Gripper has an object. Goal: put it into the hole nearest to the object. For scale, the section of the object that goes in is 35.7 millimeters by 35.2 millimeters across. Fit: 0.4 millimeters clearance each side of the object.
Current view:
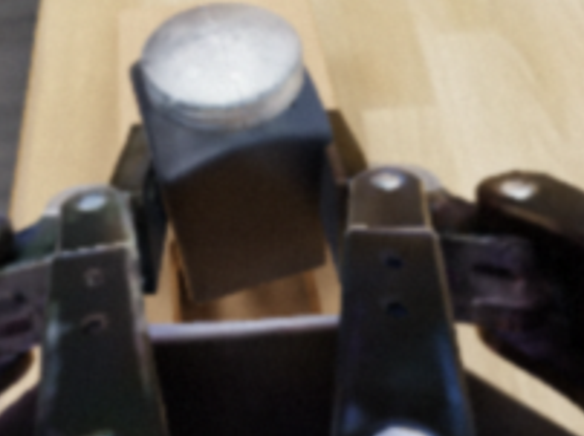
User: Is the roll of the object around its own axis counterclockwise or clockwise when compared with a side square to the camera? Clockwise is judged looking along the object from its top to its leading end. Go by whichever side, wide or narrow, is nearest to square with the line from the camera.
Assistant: Counterclockwise

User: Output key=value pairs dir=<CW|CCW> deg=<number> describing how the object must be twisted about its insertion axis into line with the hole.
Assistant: dir=CW deg=11

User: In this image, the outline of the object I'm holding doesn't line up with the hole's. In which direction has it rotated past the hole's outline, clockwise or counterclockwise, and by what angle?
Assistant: Counterclockwise, 11°.

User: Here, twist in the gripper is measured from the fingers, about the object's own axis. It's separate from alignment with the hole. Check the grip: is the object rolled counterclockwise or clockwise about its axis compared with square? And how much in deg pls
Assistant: 15° counterclockwise

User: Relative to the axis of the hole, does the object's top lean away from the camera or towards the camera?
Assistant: Away

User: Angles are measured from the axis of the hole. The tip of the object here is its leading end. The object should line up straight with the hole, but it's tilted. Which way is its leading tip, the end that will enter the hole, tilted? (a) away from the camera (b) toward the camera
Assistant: b
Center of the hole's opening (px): x=244, y=300
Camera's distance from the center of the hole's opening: 17.9 cm
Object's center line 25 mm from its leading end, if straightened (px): x=237, y=185
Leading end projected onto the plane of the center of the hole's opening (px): x=240, y=231
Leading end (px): x=240, y=226

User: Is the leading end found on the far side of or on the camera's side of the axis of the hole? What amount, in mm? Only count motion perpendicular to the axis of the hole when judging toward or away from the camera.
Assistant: 18 mm to the far side

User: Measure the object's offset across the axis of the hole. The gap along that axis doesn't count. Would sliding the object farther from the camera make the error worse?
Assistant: Yes
